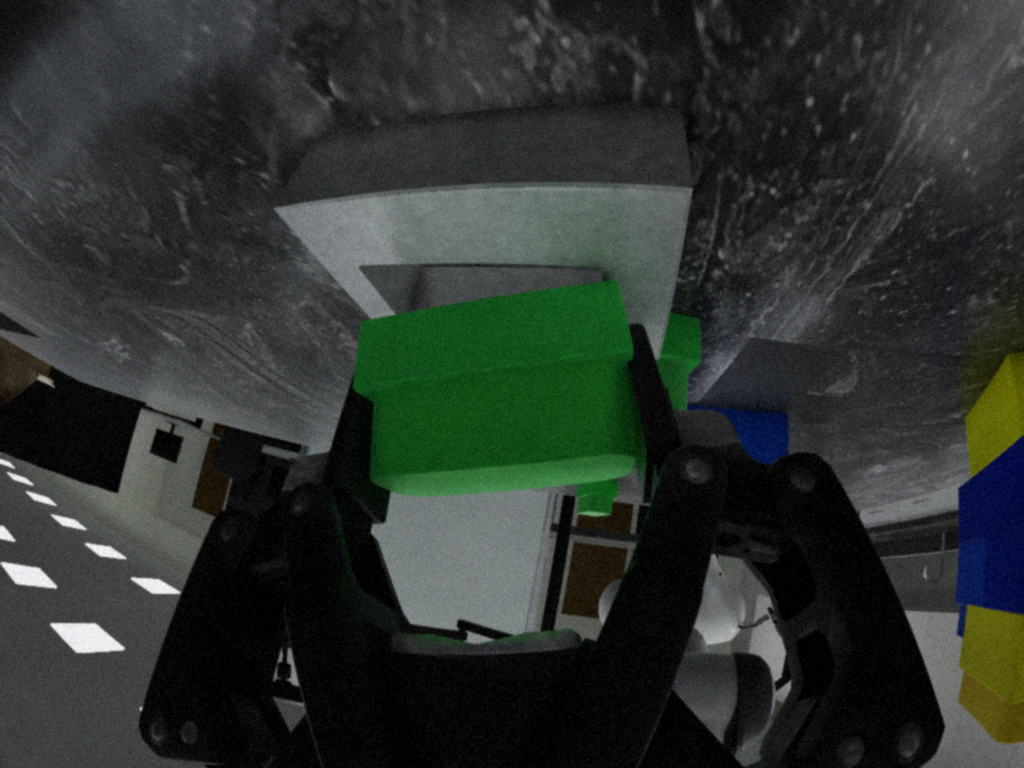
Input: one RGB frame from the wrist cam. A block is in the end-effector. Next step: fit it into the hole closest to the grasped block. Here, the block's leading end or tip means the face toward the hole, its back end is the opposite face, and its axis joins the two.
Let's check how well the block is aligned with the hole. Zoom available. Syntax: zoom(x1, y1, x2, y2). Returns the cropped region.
zoom(160, 30, 730, 600)
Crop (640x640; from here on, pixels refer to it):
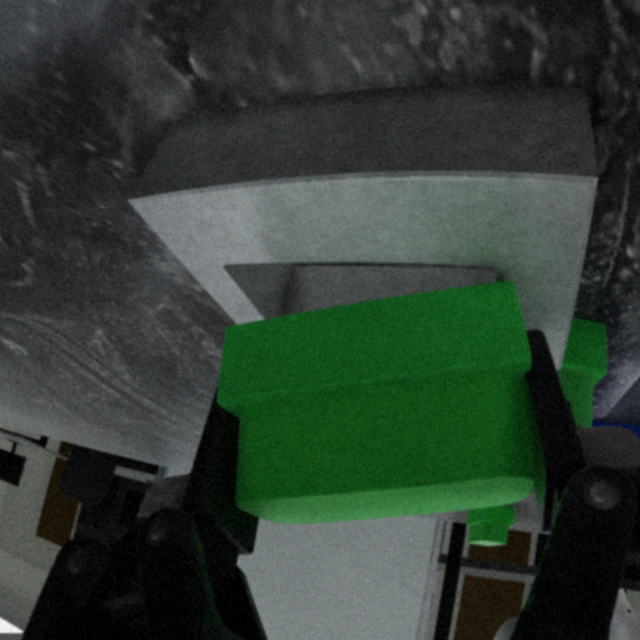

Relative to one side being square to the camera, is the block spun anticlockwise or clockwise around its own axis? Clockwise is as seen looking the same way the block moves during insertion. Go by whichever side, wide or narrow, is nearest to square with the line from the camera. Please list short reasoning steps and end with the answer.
Across its leading end, its midline runs from [252, 359] to [513, 320]
Square to the camera, that would run from [244, 347] to [510, 334]
So it's rolled about 11° anticlockwise
So: anticlockwise

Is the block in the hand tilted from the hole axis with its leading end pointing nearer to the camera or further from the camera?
further

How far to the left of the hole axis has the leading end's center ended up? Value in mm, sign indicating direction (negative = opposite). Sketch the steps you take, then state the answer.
Leading end at [377, 339], hole at [363, 302]
Gap along the axis ≈ 10.2 mm
Pushed straight in, it lands at [385, 302]
Its miss has a component of 21.0 px to the right
Scale that way ≈ 4.13 px/mm
Offset = 21.0 / 4.13 = 5.1 mm
So: -5.1

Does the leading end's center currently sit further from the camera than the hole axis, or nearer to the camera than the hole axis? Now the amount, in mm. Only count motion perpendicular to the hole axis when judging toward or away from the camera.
2.5 mm nearer

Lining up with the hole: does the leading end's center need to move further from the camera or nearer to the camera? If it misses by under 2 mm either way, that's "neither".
further

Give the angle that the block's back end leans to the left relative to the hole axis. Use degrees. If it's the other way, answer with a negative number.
-12

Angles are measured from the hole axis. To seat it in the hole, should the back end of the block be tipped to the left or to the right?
left

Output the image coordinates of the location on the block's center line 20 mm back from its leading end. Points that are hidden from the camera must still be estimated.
[381, 419]

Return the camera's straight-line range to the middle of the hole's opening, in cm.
12.3 cm

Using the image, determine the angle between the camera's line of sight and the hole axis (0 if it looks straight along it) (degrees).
60

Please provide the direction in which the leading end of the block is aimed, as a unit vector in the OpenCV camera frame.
[-0.06, -0.91, 0.41]

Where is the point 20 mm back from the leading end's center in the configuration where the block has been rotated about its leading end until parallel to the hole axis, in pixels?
[360, 420]

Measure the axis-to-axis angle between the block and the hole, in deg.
14
